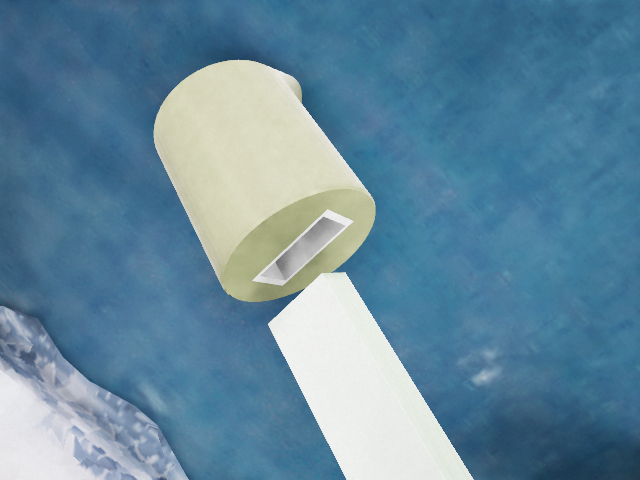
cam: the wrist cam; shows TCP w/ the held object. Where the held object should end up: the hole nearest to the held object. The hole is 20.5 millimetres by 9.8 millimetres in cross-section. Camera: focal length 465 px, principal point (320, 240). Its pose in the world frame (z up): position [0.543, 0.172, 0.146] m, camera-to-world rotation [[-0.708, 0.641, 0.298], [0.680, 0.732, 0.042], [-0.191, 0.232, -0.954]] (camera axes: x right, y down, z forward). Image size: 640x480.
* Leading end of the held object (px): (306, 298)
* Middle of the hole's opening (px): (303, 250)
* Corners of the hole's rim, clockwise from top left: (259, 276), (323, 216), (345, 225), (285, 280)
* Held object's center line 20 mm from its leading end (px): (352, 381)
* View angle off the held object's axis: 71.0°
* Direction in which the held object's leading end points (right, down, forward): [-0.48, -0.78, 0.41]
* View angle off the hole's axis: 62.3°
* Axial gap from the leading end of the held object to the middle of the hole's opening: 10.3 mm
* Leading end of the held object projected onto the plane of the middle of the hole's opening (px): (285, 262)
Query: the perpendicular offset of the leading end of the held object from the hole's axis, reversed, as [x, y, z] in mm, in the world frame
[-4.6, 0.8, -1.4]
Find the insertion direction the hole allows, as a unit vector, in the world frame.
[0.00, -0.85, -0.52]
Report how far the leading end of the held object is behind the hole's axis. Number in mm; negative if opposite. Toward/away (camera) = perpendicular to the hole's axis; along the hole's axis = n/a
0.4
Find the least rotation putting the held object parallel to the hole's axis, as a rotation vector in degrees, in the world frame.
[3, -1, 2]
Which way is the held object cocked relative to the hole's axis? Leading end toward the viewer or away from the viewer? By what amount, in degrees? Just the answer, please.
Toward, 3.4°
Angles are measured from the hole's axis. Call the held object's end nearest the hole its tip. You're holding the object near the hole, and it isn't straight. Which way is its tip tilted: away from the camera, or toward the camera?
toward
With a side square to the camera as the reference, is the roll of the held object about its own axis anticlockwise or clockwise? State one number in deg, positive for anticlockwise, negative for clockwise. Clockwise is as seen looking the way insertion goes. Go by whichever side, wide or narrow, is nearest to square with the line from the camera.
35.7
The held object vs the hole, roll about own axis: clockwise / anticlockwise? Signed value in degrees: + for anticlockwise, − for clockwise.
9.1
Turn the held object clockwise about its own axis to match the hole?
Yes
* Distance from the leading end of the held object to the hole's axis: 4.9 mm
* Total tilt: 3.5°
